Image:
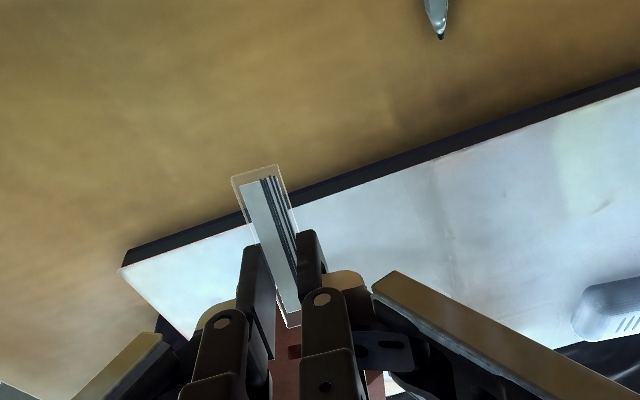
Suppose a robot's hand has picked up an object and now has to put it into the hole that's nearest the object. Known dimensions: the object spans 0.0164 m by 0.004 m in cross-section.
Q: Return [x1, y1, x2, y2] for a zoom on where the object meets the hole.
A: [190, 170, 410, 390]
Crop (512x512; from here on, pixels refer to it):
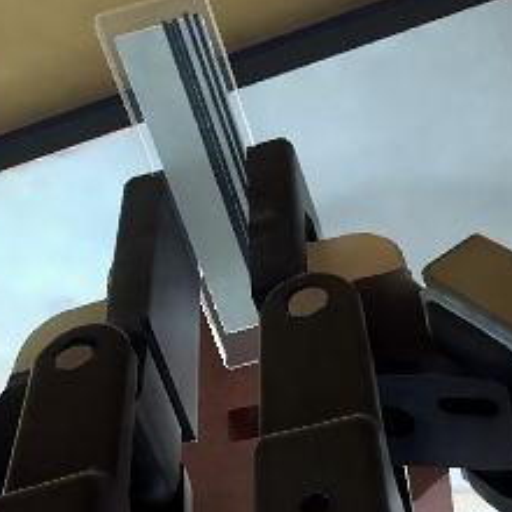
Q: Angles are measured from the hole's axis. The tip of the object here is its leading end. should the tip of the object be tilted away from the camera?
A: yes
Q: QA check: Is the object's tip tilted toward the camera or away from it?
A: The tip is tilted 16° toward the camera.
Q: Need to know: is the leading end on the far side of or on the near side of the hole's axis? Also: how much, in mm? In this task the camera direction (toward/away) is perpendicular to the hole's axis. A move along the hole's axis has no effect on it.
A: 8 mm to the far side
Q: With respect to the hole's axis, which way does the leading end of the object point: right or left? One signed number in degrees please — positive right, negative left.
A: 2
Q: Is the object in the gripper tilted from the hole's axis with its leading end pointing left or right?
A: Right
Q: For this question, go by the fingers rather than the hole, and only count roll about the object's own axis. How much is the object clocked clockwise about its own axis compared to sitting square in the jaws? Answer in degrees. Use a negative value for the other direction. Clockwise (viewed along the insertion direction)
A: -2
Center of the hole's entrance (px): (280, 415)
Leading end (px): (272, 351)
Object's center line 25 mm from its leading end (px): (231, 236)
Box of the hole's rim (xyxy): [226, 389, 336, 443]
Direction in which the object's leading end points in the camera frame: [0.25, 0.87, 0.43]
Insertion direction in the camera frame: [0.15, 0.74, 0.65]
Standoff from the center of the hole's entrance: 7 mm
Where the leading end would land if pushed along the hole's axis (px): (278, 372)
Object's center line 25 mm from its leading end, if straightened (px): (244, 262)
